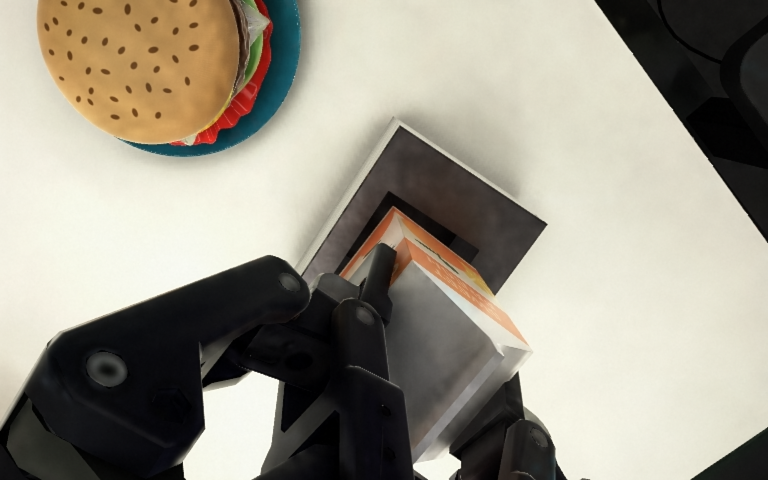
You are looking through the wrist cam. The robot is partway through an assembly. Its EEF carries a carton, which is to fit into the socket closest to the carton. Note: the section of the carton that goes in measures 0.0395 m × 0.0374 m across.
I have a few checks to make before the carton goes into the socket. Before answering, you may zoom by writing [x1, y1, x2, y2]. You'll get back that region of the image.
[190, 60, 600, 470]
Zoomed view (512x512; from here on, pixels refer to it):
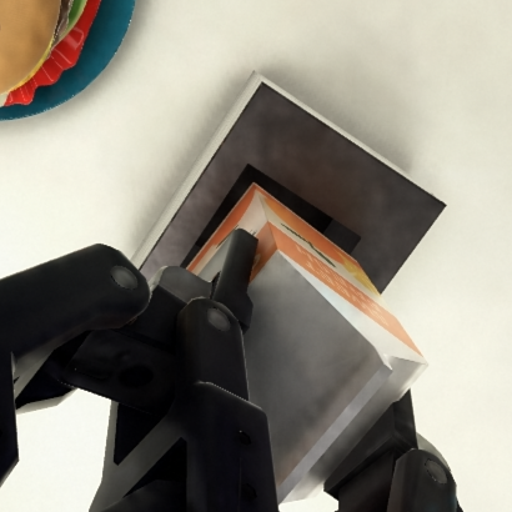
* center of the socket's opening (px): [269, 254]
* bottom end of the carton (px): [267, 270]
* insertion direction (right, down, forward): [-0.03, -0.26, 0.97]
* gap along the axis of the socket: 0.004 m
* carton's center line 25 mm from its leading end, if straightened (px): [273, 300]
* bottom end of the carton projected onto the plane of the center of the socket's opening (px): [266, 266]
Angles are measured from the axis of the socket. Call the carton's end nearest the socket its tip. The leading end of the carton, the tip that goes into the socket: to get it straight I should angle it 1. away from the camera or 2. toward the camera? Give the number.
2
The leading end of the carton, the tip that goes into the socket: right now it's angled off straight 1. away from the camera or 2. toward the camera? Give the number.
1
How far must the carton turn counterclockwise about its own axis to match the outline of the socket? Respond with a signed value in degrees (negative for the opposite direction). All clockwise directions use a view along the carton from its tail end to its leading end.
5
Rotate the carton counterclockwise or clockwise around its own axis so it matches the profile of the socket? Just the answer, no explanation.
counterclockwise
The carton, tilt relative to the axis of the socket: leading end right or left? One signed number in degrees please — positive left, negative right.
2
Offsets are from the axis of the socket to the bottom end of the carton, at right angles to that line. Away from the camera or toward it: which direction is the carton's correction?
Toward the camera.
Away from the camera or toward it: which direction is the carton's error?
Away from the camera.
